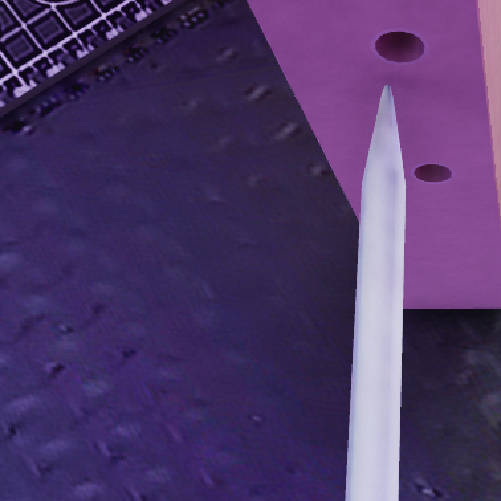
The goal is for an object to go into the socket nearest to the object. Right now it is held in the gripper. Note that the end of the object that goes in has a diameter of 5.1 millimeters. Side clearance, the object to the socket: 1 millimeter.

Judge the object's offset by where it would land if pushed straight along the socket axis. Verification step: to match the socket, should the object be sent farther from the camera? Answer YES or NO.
NO

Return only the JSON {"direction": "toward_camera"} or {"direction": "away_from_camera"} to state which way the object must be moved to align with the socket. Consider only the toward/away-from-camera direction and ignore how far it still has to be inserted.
{"direction": "toward_camera"}

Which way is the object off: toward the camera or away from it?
Away from the camera, 7 mm.

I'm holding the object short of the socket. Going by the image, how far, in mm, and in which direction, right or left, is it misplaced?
2 mm, left

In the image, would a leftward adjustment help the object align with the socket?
No

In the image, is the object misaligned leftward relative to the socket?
Yes

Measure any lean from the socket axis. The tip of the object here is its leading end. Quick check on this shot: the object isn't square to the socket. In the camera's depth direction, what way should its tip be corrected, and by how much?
Toward the camera, 15°

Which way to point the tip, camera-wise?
Toward the camera.

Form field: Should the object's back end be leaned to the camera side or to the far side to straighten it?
The back end should be leaned 15° to the far side.
